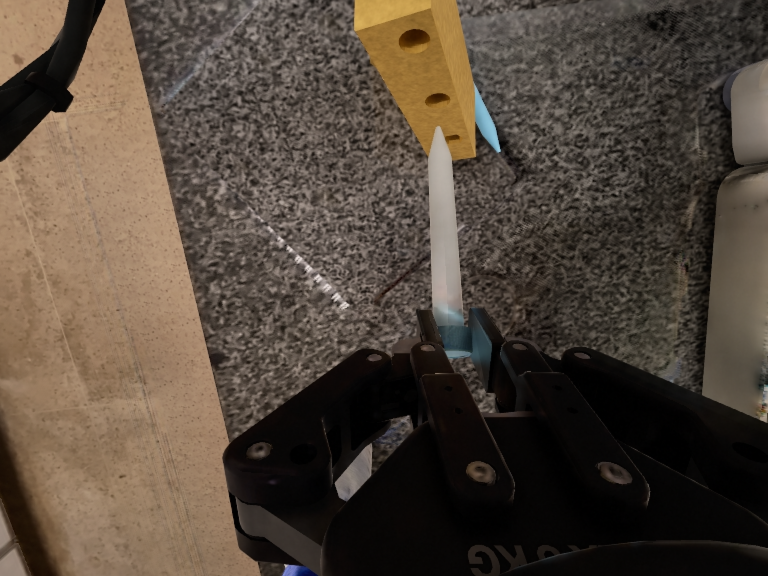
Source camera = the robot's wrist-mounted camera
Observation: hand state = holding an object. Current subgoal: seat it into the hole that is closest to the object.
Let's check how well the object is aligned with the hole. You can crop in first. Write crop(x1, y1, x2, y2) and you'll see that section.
crop(380, 50, 550, 220)
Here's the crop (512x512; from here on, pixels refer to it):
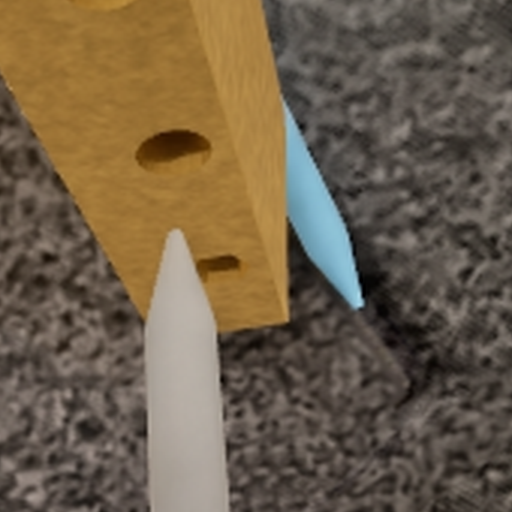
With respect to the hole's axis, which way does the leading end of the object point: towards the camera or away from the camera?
Away
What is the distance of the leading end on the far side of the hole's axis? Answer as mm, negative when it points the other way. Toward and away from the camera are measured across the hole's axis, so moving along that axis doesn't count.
0
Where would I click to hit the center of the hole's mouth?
[173, 153]
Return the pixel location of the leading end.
[175, 235]
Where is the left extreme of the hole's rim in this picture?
[135, 156]
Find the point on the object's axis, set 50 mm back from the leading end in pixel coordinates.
[186, 453]
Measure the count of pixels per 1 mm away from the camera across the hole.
3.1
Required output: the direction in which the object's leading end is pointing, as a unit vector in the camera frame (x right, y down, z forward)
[0.01, -0.94, 0.35]
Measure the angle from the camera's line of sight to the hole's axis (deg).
58°
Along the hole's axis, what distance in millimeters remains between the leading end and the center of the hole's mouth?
17 mm
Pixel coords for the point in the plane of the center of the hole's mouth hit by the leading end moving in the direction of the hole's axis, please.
[175, 153]
